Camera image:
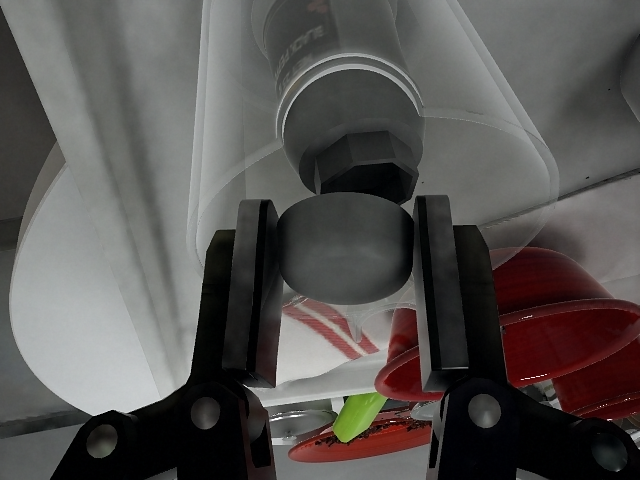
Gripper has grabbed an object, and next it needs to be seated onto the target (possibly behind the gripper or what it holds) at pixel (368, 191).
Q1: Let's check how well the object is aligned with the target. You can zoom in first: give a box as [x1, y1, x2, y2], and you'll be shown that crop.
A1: [160, 60, 470, 370]
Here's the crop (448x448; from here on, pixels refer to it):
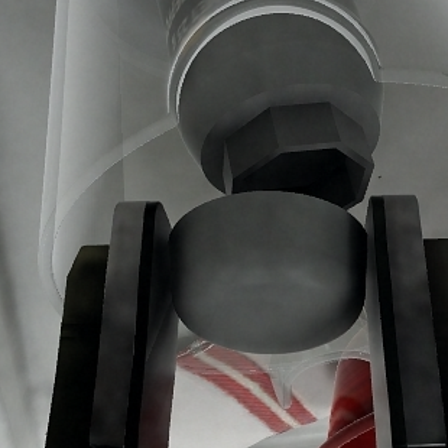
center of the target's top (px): (300, 190)
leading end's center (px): (268, 251)
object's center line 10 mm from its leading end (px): (267, 308)
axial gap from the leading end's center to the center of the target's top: 0.0115 m
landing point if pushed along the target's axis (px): (255, 191)
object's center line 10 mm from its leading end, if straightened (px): (279, 307)

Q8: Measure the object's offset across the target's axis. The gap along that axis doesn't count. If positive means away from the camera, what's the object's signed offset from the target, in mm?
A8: -2.6 mm

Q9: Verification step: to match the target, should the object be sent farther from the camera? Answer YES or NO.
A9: YES

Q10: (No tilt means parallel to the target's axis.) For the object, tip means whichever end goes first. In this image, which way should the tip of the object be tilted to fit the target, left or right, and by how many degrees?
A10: Left, 10 degrees

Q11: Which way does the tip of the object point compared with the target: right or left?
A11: Right

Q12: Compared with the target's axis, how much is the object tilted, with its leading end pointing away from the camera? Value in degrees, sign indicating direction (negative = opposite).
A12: 2
